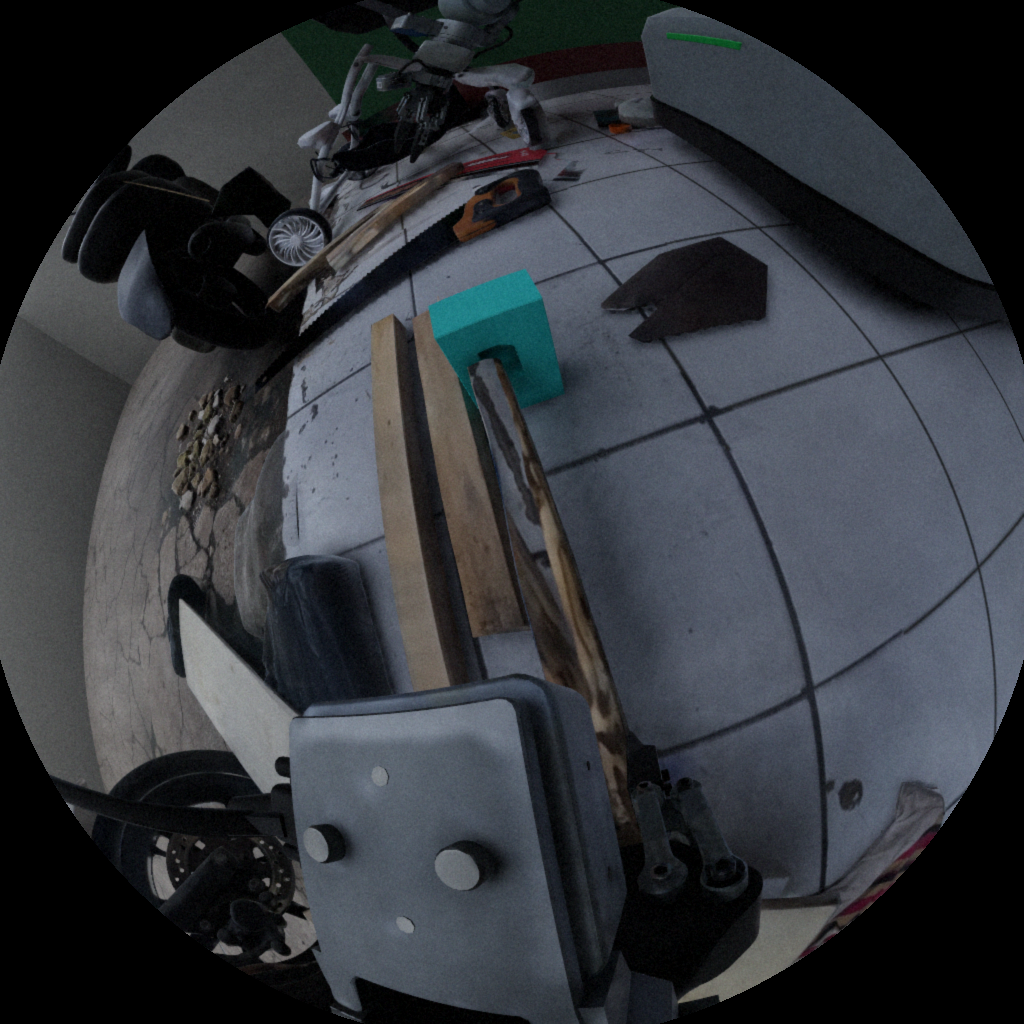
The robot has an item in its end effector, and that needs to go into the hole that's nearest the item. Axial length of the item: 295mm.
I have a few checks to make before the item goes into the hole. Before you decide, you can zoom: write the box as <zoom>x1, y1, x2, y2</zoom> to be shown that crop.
<zoom>360, 290, 600, 530</zoom>
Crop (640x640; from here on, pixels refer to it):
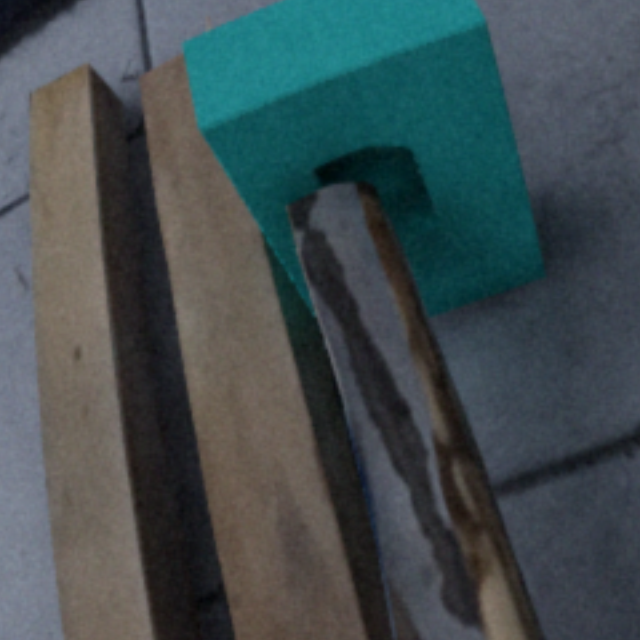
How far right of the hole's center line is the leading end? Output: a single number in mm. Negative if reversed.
-9
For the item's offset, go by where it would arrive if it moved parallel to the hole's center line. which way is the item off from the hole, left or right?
left
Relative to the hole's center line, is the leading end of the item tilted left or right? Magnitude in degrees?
0°
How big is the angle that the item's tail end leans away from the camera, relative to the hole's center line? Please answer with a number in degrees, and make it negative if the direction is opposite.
+3
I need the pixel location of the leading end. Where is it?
x=345, y=227
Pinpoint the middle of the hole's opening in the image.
x=377, y=200
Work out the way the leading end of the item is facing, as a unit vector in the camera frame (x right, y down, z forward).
[-0.27, -0.91, 0.31]
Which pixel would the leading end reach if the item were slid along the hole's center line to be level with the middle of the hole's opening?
x=340, y=213
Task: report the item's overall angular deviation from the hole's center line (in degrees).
3
